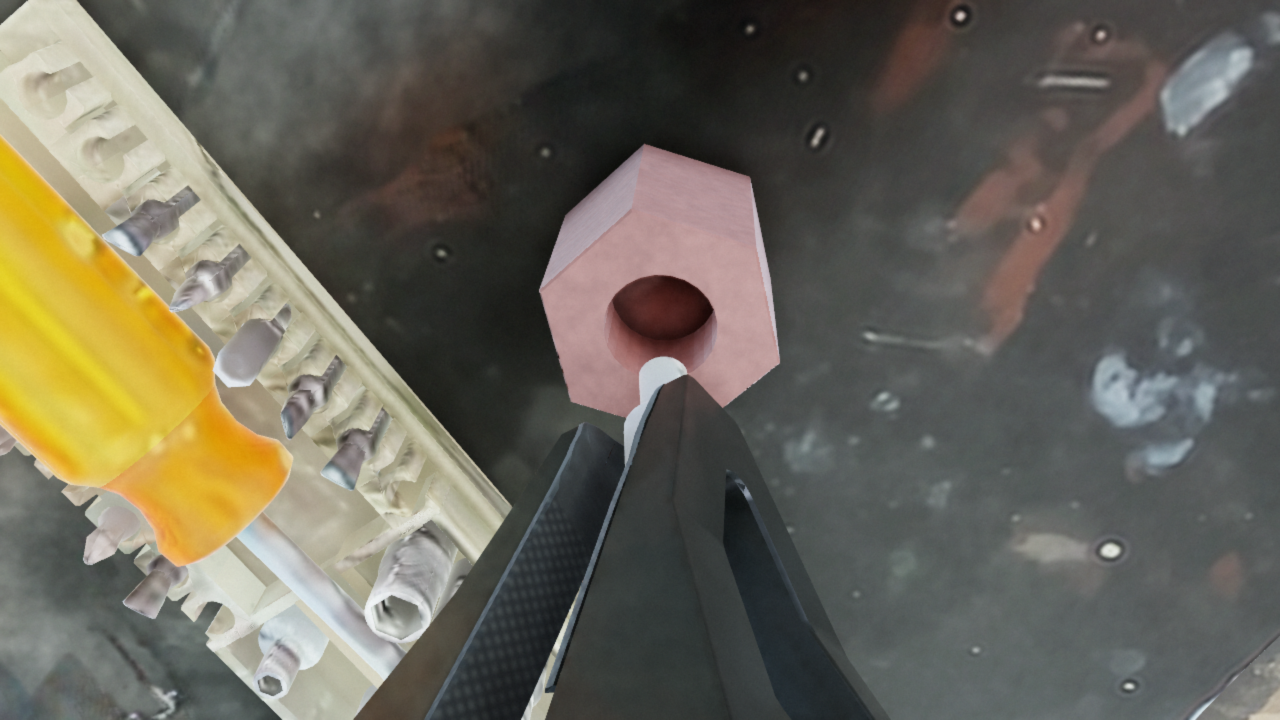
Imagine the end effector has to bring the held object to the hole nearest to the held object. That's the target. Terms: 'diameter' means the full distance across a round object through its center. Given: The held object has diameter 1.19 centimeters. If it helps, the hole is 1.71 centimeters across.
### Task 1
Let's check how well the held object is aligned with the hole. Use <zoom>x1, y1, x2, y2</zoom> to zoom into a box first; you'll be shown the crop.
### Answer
<zoom>540, 190, 820, 470</zoom>
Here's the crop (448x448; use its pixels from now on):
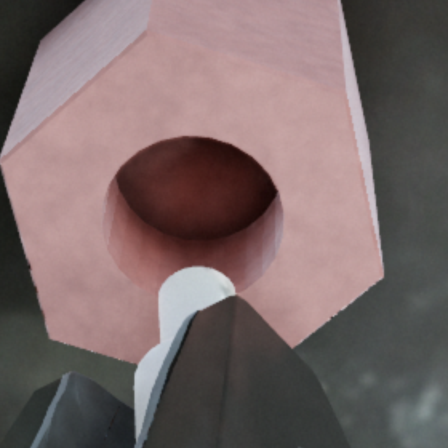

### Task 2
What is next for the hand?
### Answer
Swing the held object's tail end 6° left and 16° towards the camera, pivoting on its leading end. Move the held object 4 mm towards the camera. Then slide it straight in.
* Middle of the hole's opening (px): (192, 221)
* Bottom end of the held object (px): (196, 293)
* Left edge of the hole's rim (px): (101, 213)
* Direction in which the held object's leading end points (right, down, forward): [-0.03, -0.66, 0.75]
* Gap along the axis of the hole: 8 mm
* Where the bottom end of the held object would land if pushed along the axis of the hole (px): (200, 256)
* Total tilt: 17°
